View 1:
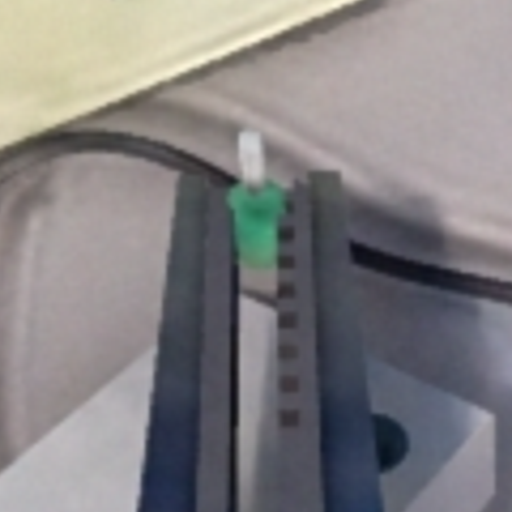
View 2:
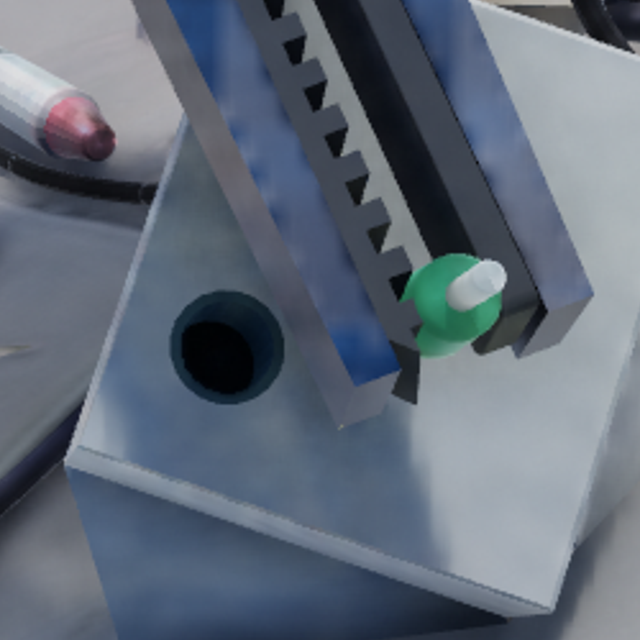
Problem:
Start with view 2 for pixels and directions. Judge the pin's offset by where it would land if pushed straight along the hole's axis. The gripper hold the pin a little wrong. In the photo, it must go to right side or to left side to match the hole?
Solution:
Left side
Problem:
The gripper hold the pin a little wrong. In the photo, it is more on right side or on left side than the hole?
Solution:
Right side
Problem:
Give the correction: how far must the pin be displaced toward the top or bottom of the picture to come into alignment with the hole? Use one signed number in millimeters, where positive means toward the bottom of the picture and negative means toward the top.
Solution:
-1.8 mm
